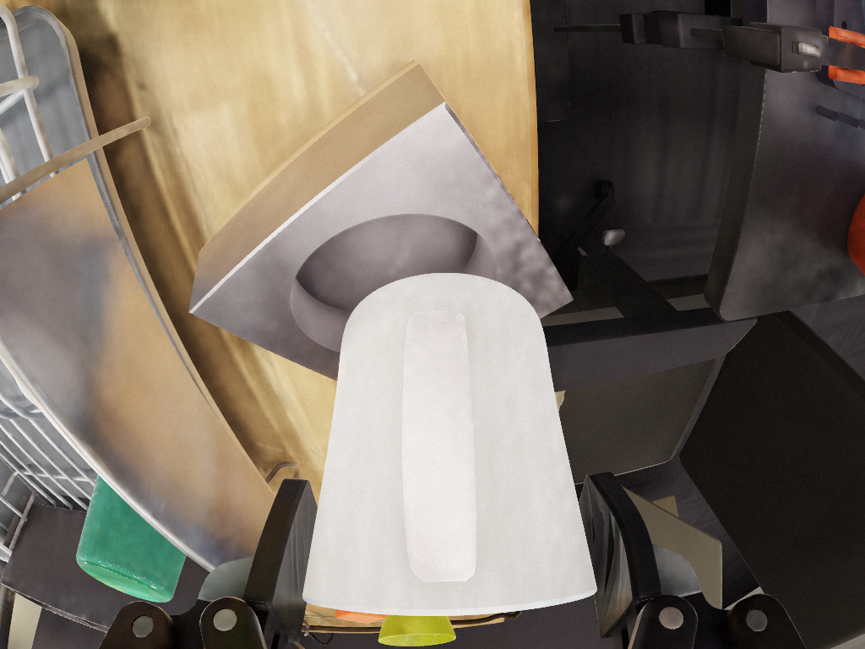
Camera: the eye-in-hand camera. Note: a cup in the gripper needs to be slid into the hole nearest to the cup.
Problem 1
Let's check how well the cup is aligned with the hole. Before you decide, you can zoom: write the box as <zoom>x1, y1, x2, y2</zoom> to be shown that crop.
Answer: <zoom>100, 109, 640, 649</zoom>
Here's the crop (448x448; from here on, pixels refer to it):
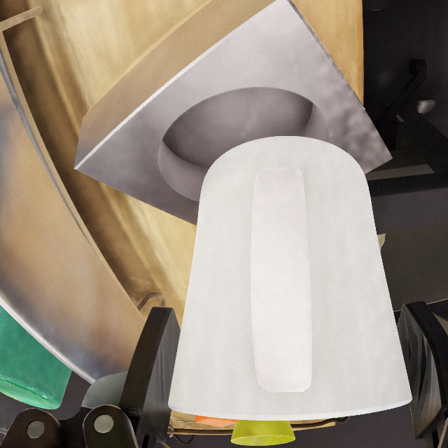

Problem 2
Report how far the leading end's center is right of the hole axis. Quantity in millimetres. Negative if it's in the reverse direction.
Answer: 11

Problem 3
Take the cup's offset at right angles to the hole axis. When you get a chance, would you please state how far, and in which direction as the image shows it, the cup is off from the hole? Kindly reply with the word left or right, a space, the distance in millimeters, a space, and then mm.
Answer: right 11 mm

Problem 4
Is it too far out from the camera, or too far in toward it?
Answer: Too far out from the camera, 13 mm.

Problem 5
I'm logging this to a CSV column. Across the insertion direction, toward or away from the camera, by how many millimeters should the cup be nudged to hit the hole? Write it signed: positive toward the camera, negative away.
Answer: 13

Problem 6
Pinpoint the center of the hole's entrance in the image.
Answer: (246, 156)

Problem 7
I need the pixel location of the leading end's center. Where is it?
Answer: (284, 186)

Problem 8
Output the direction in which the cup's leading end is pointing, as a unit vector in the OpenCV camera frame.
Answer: [-0.01, -0.82, 0.58]

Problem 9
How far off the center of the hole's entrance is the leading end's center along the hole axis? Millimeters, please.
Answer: 9 mm

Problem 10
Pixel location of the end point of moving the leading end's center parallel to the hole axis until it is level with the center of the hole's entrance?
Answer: (278, 167)

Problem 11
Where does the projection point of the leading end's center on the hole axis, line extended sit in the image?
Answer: (250, 175)
